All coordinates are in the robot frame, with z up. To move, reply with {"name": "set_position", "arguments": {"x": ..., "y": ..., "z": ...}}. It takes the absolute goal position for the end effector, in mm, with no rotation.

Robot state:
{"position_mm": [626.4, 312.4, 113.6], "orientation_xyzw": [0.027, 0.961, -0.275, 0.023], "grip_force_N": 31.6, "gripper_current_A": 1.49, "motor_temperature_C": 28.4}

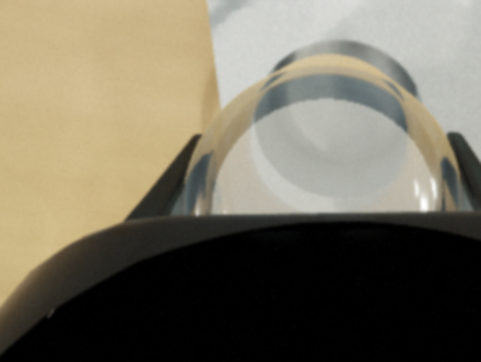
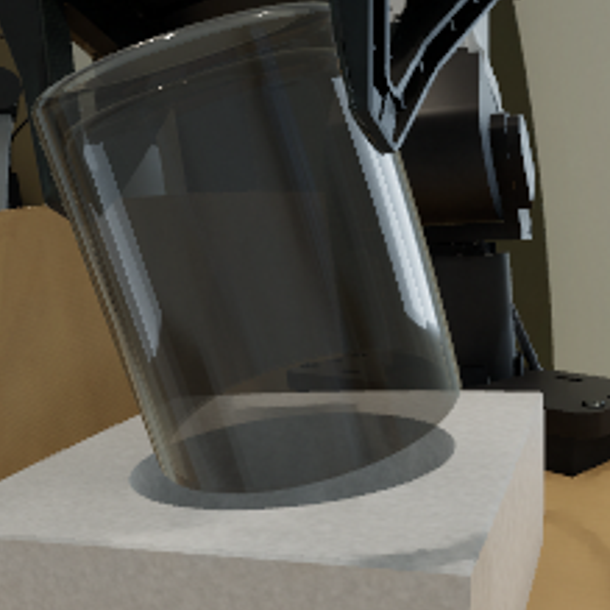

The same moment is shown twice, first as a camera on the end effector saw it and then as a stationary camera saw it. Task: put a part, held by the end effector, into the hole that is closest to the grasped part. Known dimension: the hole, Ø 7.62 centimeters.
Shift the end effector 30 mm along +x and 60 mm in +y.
{"name": "set_position", "arguments": {"x": 656.4, "y": 372.4, "z": 113.6}}

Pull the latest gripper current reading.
1.49 A
